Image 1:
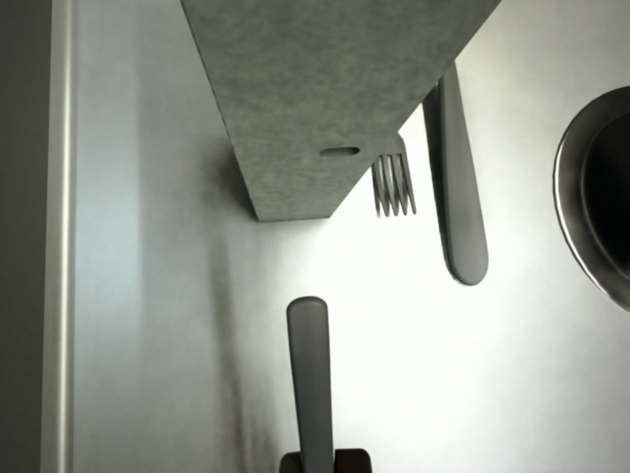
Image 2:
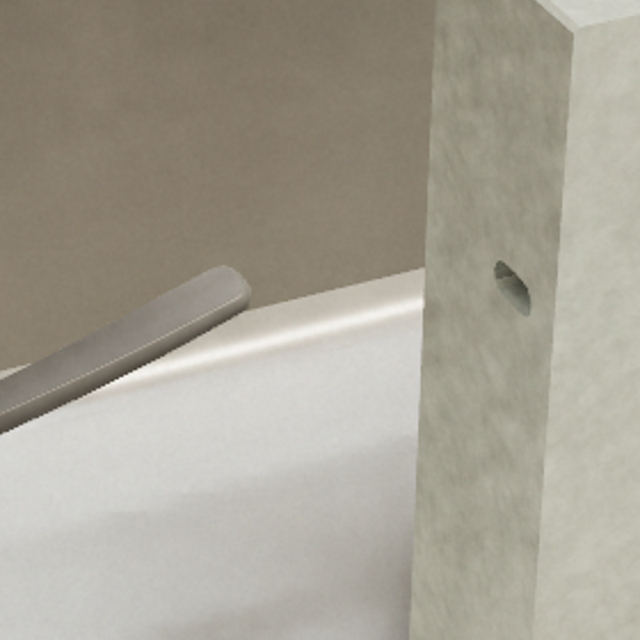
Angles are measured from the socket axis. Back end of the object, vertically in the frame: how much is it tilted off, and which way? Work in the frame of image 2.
14°, down
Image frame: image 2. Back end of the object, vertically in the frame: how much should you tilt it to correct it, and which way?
14°, up
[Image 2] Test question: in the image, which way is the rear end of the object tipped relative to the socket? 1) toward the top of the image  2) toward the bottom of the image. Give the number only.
2
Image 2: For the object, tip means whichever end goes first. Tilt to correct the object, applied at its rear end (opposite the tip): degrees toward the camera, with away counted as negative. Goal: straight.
10°
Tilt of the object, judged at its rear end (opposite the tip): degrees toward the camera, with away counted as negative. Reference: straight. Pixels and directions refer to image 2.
-10°
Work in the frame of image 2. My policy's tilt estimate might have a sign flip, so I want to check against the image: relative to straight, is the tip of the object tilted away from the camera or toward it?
The tip is tilted toward the camera.
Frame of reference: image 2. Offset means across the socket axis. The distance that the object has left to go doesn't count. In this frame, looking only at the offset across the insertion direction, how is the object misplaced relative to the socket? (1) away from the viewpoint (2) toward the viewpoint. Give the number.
1
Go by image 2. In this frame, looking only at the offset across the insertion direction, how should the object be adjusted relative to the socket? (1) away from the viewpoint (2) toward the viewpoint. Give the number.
2
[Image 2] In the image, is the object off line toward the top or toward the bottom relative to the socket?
Toward the top
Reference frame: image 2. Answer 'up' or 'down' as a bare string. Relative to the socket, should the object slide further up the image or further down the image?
down
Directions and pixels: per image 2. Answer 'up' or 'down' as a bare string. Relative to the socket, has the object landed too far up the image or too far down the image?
up
